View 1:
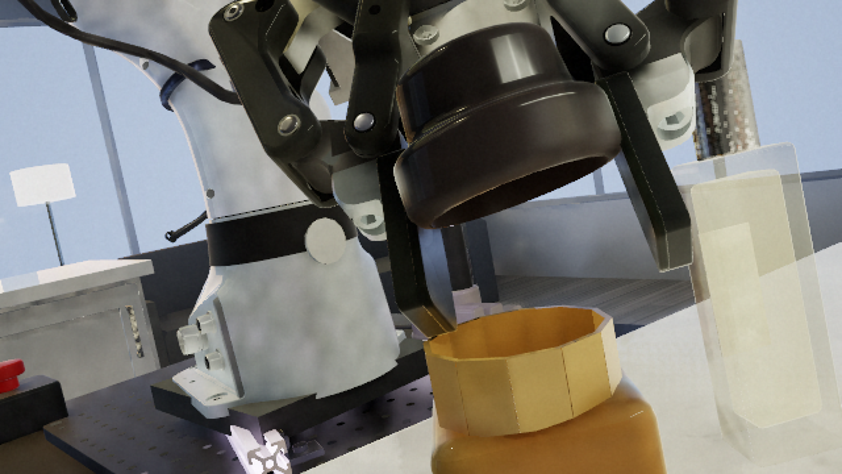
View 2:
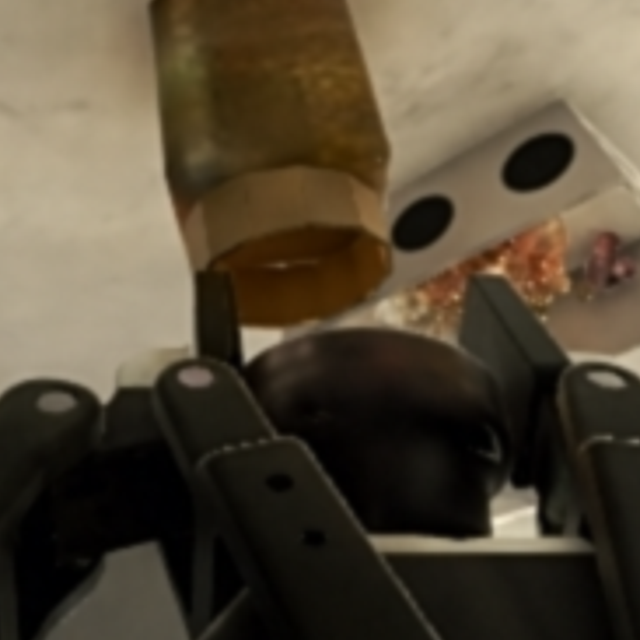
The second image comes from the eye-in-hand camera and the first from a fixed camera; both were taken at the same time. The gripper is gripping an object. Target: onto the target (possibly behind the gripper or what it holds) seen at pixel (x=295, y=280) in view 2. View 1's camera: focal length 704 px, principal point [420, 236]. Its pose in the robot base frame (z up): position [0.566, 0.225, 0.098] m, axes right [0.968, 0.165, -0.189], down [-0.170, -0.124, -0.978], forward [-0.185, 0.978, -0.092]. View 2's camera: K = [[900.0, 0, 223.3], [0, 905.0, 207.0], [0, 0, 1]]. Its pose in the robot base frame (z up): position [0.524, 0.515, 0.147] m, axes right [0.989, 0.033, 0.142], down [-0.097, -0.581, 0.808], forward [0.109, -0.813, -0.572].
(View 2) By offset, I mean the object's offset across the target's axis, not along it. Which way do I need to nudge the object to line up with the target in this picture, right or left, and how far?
Left, 6.5 mm
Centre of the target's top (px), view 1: [514, 330]
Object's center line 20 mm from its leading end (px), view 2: [368, 509]
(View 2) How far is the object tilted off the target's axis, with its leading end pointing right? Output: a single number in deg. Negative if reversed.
8
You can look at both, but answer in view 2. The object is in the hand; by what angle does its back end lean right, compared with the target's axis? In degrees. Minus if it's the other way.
-8
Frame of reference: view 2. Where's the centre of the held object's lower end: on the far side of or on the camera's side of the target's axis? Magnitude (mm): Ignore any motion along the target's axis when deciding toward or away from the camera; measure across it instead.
Camera's side, 3.6 mm
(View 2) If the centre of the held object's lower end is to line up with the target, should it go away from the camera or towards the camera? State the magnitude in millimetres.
Away, 3.6 mm
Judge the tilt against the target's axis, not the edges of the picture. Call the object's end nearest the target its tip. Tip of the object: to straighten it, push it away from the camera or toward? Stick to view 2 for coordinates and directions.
Toward
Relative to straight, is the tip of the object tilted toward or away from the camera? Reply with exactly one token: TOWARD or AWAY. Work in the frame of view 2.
AWAY
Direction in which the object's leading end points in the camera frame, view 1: [0.33, 0.93, -0.12]
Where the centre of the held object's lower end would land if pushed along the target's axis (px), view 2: [326, 263]
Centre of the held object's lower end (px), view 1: [518, 193]
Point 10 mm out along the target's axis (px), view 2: [305, 327]
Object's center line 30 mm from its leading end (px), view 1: [469, 63]
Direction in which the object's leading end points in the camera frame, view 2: [0.04, -0.69, 0.72]
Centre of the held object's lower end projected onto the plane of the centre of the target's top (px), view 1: [541, 320]
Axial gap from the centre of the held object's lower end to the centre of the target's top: 27.1 mm
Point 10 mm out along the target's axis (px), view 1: [506, 283]
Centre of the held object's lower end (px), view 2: [359, 399]
